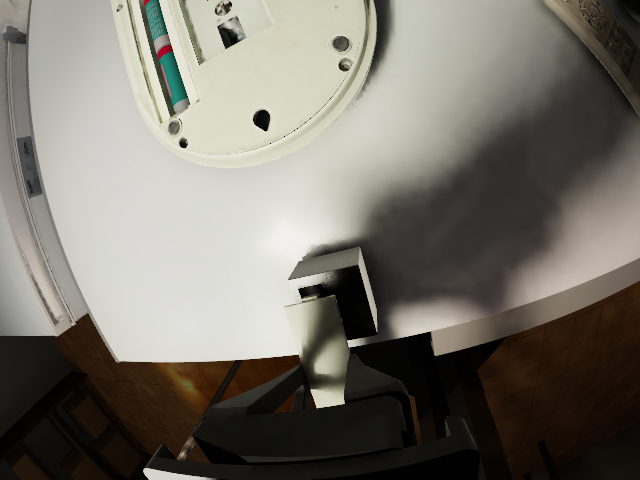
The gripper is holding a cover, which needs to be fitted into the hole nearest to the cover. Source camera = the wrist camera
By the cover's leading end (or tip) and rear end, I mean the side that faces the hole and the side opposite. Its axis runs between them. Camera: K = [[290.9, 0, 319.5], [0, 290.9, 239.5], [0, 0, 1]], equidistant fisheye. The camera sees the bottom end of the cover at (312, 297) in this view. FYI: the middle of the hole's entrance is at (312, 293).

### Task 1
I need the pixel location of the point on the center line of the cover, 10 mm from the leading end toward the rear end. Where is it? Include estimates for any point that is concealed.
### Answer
(310, 302)
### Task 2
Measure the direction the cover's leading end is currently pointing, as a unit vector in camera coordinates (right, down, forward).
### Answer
[0.10, -0.09, 0.99]
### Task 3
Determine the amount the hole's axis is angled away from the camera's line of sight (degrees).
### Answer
29.9
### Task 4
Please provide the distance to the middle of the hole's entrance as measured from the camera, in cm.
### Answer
16.9 cm
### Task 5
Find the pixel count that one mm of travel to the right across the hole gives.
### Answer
1.7
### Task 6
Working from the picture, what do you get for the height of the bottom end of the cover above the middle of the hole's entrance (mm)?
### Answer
1.0
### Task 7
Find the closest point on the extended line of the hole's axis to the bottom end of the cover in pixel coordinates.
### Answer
(311, 294)
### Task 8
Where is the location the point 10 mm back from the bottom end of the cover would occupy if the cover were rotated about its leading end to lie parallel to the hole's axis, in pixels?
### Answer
(309, 306)
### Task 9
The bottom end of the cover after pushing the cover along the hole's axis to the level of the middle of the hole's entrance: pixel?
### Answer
(312, 296)
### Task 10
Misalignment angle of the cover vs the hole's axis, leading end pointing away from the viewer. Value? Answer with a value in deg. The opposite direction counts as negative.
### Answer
12.7
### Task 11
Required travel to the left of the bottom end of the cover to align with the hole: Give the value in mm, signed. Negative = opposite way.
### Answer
0.8
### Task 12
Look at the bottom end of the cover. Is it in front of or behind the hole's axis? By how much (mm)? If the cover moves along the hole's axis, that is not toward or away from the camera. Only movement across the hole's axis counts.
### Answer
1.7 mm behind
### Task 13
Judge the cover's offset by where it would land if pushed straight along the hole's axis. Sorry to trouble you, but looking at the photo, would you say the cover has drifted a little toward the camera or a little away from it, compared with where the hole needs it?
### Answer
away
